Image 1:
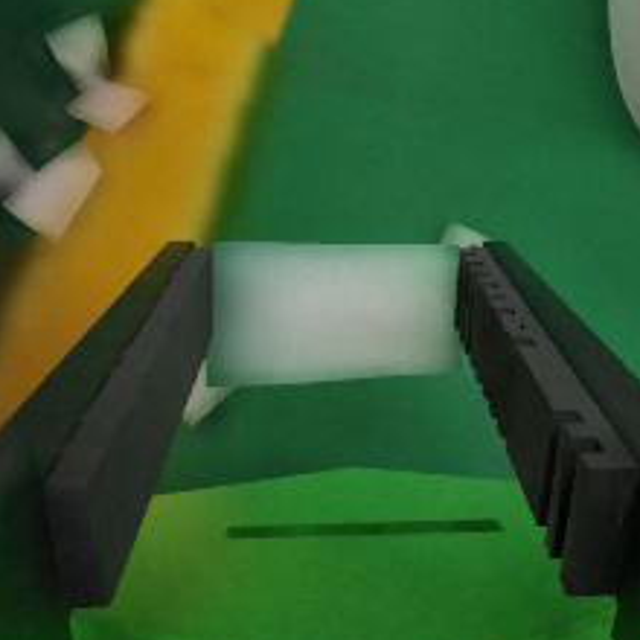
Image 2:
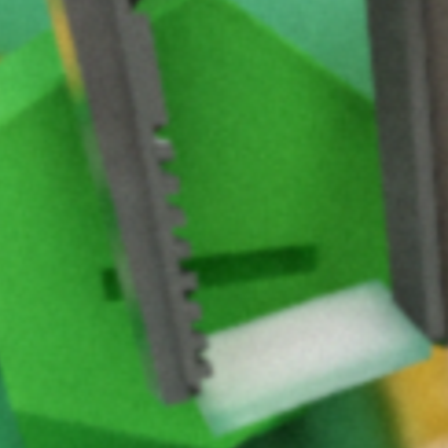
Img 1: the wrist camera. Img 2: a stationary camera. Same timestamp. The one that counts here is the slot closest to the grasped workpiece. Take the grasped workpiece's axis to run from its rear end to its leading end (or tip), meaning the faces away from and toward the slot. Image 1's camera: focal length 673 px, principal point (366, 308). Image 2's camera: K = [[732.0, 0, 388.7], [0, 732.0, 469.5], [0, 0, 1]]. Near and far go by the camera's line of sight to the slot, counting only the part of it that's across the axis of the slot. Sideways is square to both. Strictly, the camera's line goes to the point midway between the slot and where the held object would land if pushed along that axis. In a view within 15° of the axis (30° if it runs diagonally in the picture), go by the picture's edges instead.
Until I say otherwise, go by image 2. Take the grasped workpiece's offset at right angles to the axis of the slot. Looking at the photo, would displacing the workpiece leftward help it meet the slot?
Yes

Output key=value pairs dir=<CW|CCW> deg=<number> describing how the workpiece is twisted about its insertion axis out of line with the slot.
dir=CCW deg=9

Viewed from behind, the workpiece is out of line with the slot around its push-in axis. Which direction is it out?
Counterclockwise

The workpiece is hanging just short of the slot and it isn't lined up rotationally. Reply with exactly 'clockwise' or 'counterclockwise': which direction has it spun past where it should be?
counterclockwise

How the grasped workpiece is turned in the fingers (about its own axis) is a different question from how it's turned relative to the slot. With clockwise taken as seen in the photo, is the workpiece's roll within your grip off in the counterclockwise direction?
Yes

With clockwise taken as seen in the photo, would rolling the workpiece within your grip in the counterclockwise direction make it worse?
Yes
